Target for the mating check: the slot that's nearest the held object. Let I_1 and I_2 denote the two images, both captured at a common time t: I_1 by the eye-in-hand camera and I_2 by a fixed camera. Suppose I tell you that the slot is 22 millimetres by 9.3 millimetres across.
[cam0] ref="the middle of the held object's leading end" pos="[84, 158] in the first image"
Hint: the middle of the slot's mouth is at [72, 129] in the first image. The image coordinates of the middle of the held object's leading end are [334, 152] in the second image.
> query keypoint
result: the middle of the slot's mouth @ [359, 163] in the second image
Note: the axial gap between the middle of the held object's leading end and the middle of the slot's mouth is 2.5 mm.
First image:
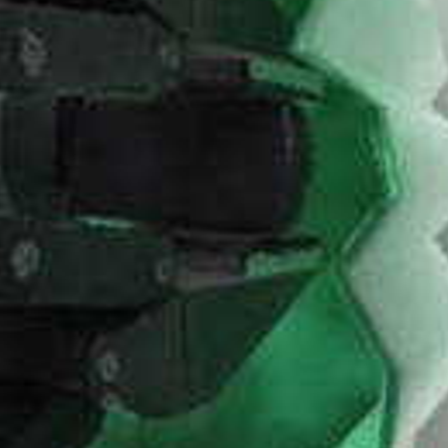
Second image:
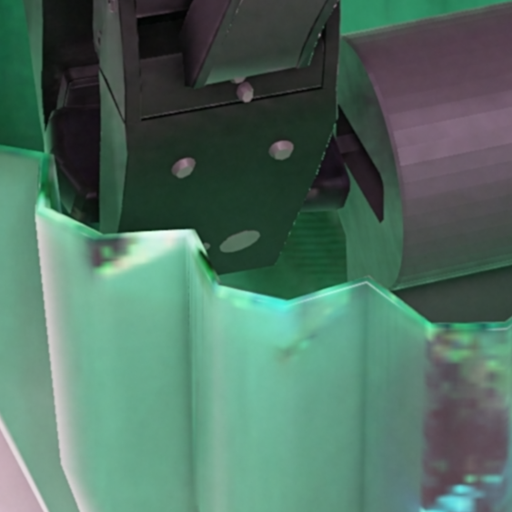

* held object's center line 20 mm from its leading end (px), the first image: [173, 164]
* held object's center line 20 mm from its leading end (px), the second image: [210, 158]
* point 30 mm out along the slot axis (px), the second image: [169, 203]
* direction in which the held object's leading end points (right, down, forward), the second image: [0.93, -0.04, 0.36]
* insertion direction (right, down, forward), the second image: [0.95, -0.19, 0.25]
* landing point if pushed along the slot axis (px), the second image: [349, 149]
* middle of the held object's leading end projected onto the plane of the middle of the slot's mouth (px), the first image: [72, 158]
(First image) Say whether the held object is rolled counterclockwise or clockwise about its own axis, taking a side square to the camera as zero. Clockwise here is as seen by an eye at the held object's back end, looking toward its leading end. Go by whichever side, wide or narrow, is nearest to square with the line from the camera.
clockwise
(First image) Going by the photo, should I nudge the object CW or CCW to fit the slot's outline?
Nudge it 13° CCW.
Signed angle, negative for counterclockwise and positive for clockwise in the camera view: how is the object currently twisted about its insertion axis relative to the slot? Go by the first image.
13°
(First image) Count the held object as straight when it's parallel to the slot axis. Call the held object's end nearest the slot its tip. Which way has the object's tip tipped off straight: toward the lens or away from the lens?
Away from the lens, by 11°.
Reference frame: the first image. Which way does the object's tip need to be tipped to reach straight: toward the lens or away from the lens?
Toward the lens, by 11°.
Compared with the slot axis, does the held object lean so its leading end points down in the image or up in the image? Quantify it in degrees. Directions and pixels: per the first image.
0°
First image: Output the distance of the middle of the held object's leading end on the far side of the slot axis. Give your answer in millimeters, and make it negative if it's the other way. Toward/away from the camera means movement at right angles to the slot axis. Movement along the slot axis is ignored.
0
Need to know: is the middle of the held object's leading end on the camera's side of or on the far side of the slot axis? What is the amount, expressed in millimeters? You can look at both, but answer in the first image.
0 mm
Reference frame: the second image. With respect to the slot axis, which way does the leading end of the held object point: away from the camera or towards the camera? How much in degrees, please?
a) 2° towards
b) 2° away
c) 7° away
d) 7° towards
c
